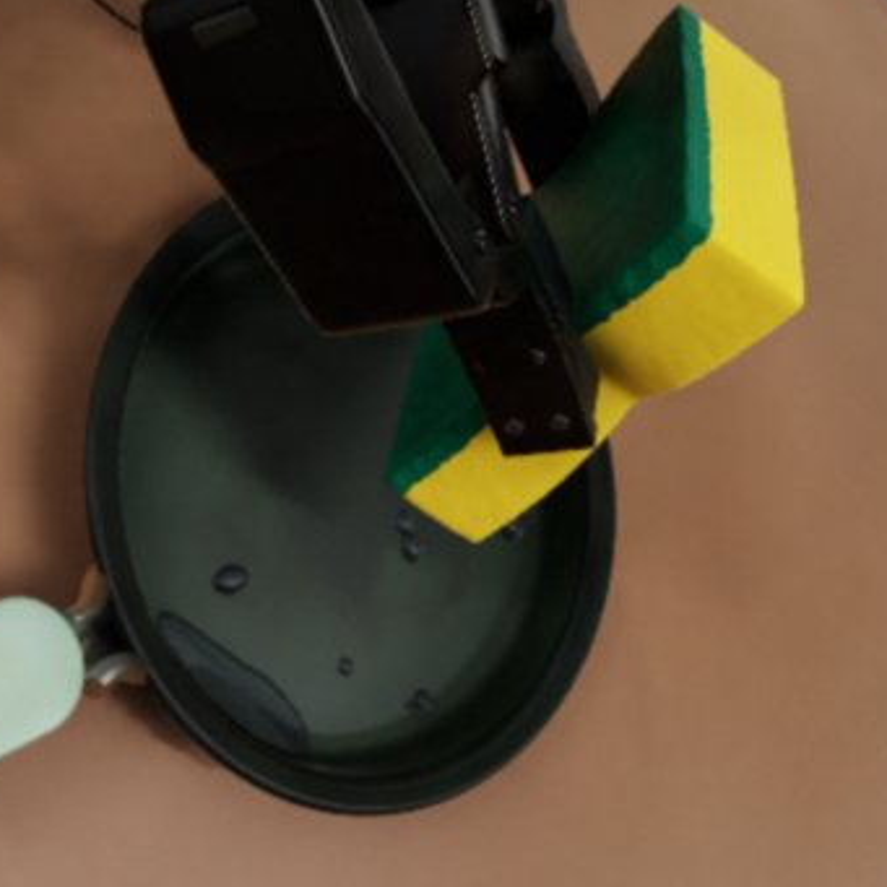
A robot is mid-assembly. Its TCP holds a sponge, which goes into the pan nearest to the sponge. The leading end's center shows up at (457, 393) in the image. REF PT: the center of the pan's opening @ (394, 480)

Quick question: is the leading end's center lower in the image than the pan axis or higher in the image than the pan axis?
higher
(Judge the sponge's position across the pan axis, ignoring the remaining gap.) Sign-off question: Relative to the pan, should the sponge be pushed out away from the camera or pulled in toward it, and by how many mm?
In toward the camera, 12 mm
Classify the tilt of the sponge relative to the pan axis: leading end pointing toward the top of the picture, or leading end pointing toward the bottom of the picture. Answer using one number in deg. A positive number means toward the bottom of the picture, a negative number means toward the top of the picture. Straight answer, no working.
14.1
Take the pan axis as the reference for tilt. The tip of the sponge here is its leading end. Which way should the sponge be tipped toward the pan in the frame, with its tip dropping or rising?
rising
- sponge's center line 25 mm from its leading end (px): (517, 341)
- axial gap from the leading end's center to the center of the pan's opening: 19 mm
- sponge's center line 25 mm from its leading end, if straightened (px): (525, 366)
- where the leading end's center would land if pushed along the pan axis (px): (411, 411)
